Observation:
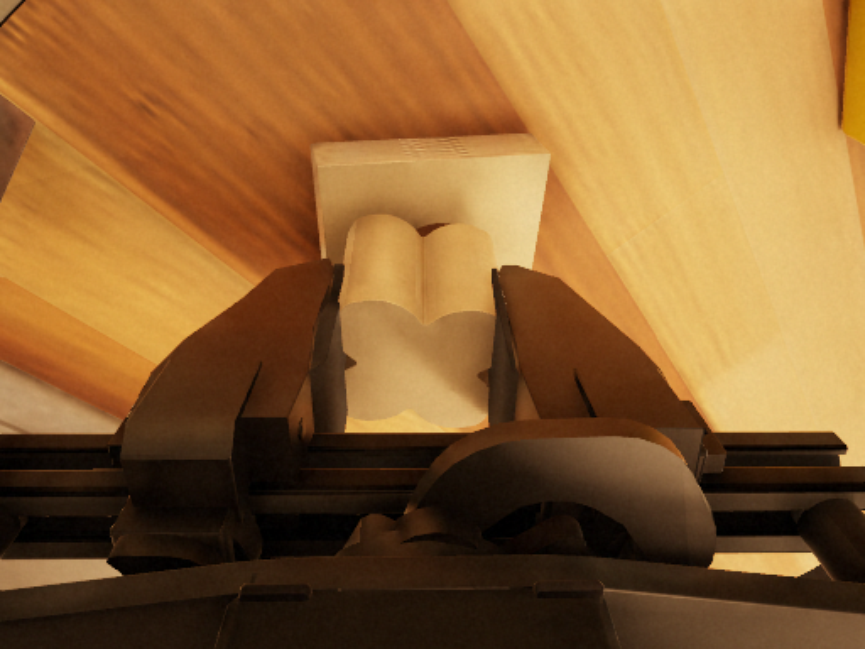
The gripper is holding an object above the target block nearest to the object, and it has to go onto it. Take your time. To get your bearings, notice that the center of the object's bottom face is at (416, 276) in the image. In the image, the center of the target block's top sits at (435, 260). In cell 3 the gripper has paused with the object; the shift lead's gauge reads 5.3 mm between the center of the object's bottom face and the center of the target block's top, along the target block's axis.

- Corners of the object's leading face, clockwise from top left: (349, 209), (499, 227), (473, 335), (340, 321)
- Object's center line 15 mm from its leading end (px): (416, 325)
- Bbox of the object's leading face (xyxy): [340, 209, 499, 335]
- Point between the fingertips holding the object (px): (416, 318)
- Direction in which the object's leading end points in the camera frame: [-0.03, -0.61, 0.79]
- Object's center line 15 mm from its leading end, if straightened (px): (438, 327)
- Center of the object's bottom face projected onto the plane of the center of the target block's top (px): (409, 261)
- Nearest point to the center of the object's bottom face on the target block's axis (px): (443, 276)

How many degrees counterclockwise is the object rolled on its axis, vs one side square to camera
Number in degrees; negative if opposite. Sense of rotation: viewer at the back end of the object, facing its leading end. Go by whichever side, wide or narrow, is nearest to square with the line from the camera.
-8

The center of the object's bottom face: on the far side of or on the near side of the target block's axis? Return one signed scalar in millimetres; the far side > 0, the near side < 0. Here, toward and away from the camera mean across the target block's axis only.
-2.7

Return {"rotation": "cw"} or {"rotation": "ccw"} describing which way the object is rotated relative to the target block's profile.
{"rotation": "cw"}

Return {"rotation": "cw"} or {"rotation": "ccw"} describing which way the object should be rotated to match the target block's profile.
{"rotation": "ccw"}

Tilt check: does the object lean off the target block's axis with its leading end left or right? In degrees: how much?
12° right

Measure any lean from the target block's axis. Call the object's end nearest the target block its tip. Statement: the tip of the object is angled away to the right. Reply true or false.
true

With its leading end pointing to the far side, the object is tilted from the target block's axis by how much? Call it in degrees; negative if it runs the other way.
8

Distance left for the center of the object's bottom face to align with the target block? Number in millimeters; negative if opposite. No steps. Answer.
-4.7

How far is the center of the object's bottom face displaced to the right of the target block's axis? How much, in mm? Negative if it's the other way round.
-4.7

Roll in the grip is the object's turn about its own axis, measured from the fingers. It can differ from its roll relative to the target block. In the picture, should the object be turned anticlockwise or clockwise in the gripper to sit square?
anticlockwise

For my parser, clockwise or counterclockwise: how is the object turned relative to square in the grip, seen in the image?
clockwise
